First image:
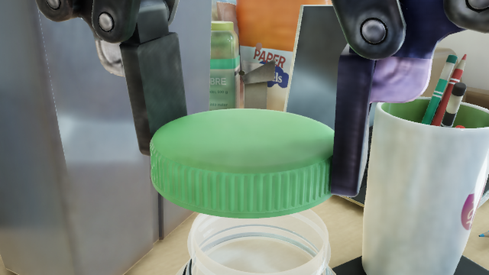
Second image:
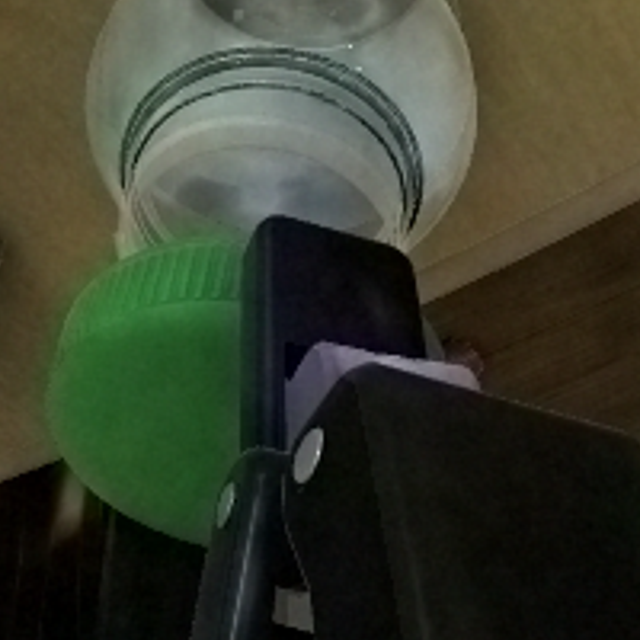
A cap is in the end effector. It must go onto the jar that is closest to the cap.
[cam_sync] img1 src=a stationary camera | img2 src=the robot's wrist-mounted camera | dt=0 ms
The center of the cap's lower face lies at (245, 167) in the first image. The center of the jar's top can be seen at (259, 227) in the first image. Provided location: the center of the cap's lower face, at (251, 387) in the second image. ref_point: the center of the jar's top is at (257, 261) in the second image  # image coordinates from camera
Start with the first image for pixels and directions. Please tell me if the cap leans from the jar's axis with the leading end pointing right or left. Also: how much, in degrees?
0 degrees
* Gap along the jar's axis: 23.6 mm

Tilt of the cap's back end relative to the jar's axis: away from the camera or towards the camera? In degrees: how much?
1 degree away
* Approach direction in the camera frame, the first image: [-0.01, 0.93, 0.36]

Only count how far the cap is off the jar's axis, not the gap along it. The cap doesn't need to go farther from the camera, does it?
Yes, it does.
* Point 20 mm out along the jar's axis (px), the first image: (260, 176)

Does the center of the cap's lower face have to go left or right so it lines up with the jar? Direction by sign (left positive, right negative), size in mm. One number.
-4.9
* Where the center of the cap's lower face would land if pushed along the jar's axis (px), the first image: (245, 229)
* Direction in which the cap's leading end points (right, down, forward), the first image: [-0.01, 0.94, 0.34]
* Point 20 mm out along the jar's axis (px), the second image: (244, 347)
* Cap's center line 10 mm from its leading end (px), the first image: (246, 138)
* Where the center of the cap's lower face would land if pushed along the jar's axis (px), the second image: (266, 284)

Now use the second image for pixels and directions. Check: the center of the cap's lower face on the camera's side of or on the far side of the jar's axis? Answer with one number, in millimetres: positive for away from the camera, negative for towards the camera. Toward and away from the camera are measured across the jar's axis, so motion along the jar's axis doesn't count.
4.7

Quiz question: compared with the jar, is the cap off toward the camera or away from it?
Away from it
